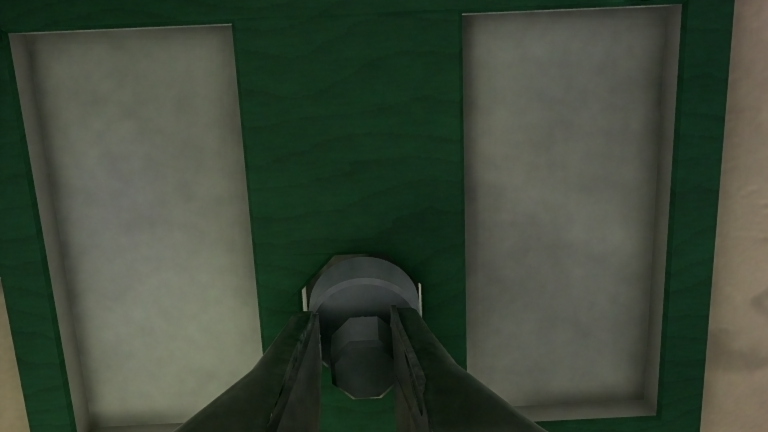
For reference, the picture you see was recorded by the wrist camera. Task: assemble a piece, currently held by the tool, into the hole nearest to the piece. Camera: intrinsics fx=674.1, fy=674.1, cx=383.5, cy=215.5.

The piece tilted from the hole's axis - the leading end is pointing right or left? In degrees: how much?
Left, 1 deg
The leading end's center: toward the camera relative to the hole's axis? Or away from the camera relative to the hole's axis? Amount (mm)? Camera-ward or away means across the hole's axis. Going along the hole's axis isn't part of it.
Toward, 3.1 mm
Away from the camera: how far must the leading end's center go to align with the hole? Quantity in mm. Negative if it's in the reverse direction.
3.1
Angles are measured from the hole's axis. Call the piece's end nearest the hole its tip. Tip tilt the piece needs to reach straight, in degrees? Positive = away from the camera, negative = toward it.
+8°
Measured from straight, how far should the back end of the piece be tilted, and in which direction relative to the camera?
8°, toward the camera
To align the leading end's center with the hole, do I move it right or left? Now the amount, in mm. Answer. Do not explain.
Left, 0.4 mm
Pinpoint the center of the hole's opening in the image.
x=362, y=311
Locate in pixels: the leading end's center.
x=364, y=304
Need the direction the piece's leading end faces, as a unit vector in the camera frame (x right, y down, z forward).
[-0.04, -0.37, 0.93]
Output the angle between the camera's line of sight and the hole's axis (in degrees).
22 deg
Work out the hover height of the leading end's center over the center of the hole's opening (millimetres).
2.9 mm
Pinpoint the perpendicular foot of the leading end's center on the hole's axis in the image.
x=362, y=316
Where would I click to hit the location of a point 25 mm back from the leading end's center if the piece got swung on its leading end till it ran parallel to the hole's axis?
x=363, y=349
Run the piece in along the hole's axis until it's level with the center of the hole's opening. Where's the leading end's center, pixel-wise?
x=364, y=299
